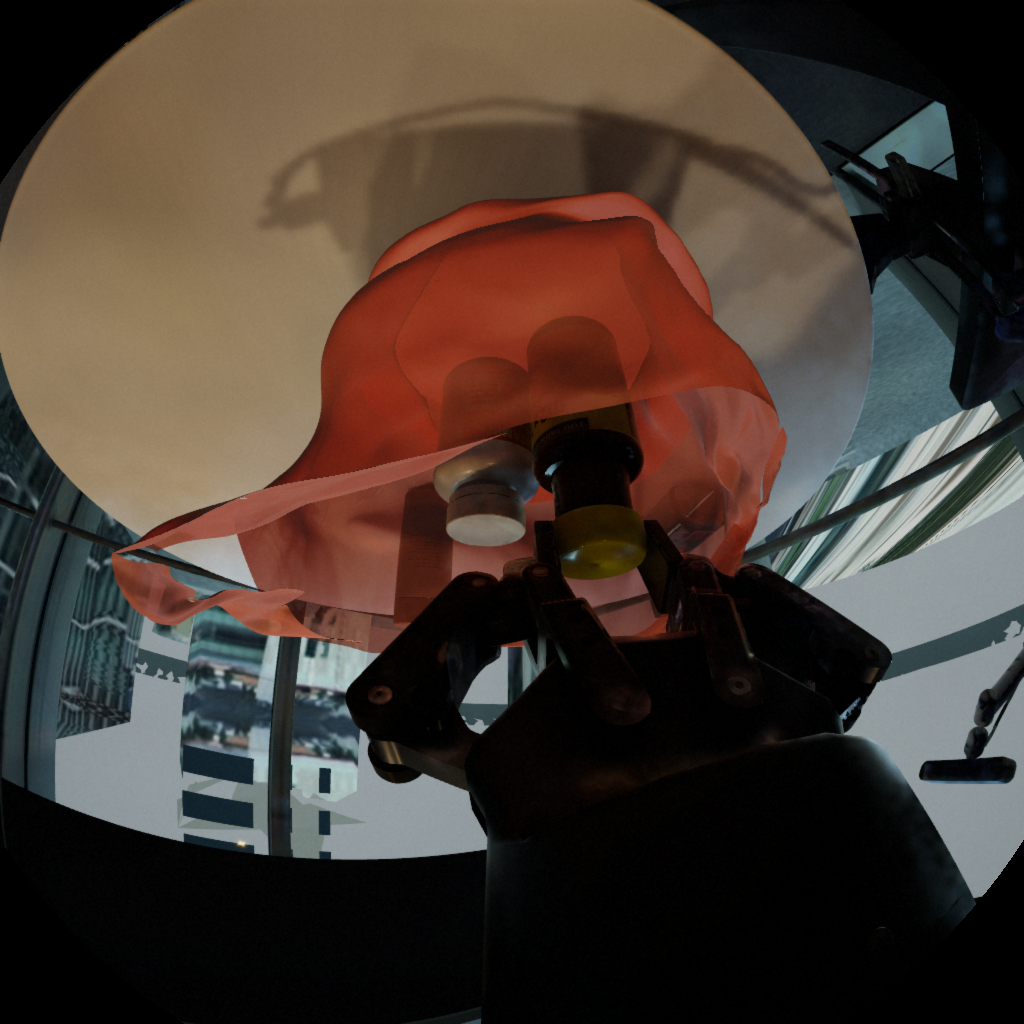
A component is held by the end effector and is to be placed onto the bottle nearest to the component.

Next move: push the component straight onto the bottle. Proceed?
No. Swing the component's back end 4° away from the viewer, pivoting on its leading end. Then guide it straight on.
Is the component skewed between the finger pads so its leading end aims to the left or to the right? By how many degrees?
Left, 1°
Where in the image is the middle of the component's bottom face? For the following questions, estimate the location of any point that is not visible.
[595, 530]
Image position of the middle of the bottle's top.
[595, 521]
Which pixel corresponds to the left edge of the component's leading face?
[546, 536]
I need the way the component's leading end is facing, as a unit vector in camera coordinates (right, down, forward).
[-0.02, -0.86, 0.51]
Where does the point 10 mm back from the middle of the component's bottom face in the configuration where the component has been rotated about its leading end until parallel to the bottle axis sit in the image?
[597, 553]
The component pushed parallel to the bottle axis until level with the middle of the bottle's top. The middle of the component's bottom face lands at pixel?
[594, 521]
